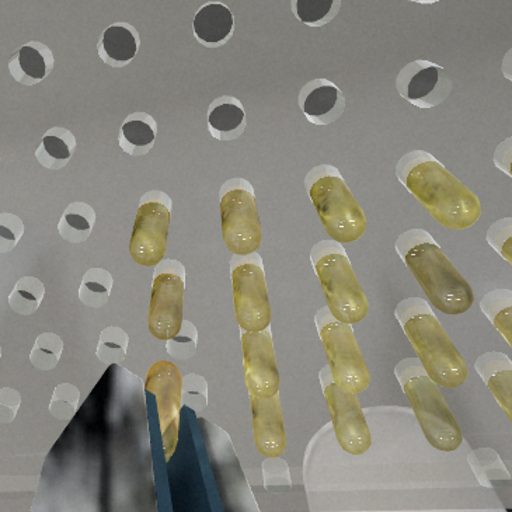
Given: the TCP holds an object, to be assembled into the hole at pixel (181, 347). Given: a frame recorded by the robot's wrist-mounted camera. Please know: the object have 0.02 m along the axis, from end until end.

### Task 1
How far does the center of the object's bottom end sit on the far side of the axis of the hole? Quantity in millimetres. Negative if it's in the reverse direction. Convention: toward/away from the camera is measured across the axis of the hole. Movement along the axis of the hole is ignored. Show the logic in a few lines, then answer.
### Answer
Leading end at [164, 367], hole at [181, 347]
Gap along the axis ≈ 17.2 mm
Pushed straight in, it lands at [170, 307]
Its miss has a component of 39.0 px nearer to the camera
Scale that way ≈ 3.89 px/mm
Offset = 39.0 / 3.89 = 10.0 mm
Answer: -10.0
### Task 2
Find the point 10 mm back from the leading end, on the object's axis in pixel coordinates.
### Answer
[160, 409]
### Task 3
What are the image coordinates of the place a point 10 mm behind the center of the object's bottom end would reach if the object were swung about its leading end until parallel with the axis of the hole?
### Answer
[160, 412]
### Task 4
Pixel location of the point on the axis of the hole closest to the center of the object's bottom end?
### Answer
[177, 411]
